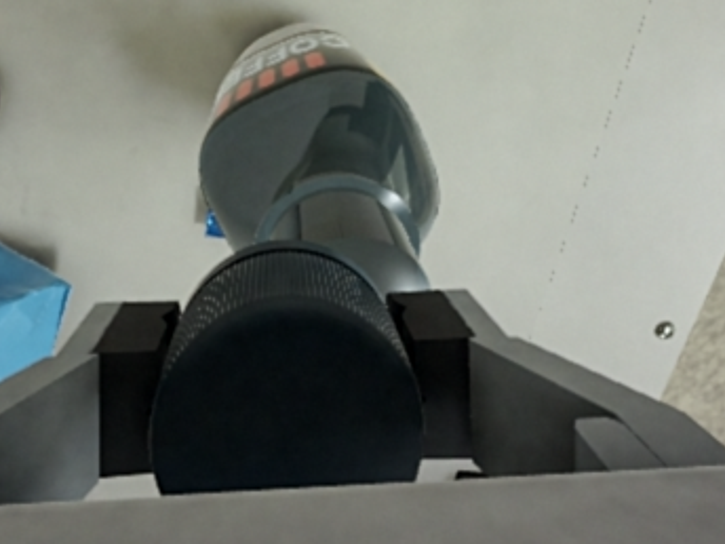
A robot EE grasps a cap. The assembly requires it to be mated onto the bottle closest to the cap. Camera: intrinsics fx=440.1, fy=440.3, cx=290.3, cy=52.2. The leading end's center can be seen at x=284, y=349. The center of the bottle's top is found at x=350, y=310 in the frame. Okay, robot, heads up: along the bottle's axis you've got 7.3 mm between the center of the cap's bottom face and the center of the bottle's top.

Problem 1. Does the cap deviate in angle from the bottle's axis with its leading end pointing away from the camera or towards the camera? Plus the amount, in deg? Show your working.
Leading end at x=284, y=349
10 mm back along its center line: x=286, y=392
If it were straight, that would be at x=287, y=406
The difference has a component of 12.0 px towards the camera
At about 5.13 px/mm, that's 12.0 / 5.13 = 2.3 mm
Its rear end leans asin(2.3 / 10) = 13° that way, so its leading end points away from the camera
=> Away, 13°
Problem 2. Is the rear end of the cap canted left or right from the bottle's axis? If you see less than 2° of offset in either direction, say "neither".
neither
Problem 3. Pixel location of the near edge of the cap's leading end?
x=269, y=240
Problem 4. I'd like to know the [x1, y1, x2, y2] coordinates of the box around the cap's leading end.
[173, 239, 393, 460]
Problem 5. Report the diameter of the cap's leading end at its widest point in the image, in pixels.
224 px
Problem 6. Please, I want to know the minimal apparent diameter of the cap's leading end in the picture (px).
216 px
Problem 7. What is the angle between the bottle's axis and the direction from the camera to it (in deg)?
44°
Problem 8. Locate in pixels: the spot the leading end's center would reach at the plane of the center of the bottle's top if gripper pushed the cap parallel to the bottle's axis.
x=283, y=316
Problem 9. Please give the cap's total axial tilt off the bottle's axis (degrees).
14°
